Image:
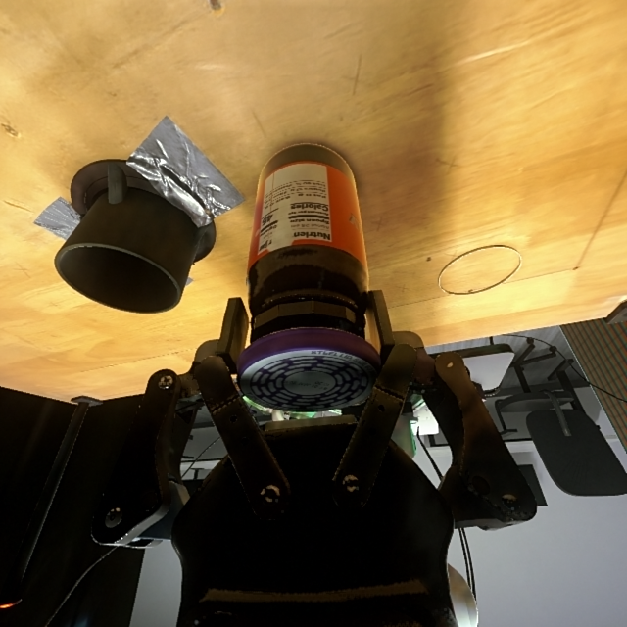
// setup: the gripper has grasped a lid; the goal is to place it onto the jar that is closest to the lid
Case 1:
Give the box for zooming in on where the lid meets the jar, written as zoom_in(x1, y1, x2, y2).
zoom_in(180, 200, 430, 450)
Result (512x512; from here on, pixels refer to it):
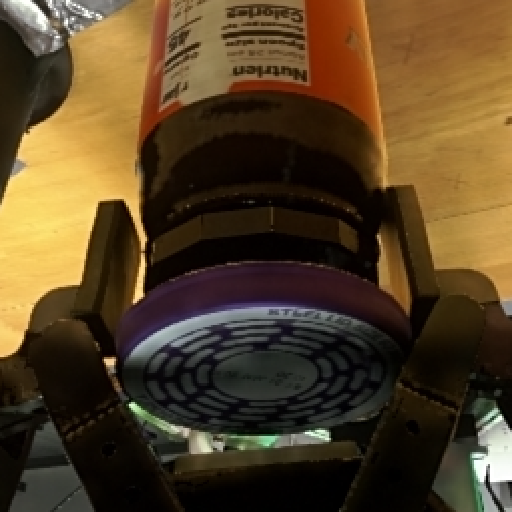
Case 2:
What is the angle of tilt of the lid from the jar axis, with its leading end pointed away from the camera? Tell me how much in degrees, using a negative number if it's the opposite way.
7.9
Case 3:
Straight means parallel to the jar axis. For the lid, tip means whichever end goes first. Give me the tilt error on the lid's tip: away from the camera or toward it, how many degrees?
Away from the camera, 7.9°
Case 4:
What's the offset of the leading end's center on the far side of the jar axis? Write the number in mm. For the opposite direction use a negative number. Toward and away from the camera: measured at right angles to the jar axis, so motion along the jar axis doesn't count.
-5.9
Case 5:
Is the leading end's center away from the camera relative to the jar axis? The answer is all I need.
no
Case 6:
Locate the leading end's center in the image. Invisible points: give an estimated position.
(264, 346)
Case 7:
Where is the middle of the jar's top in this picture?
(262, 295)
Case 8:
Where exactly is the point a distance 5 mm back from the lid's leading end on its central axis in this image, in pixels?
(264, 366)
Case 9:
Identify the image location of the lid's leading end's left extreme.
(118, 351)
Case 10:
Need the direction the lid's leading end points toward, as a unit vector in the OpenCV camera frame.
[-0.04, -0.77, 0.64]
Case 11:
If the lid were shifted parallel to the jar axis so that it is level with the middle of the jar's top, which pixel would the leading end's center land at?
(263, 284)
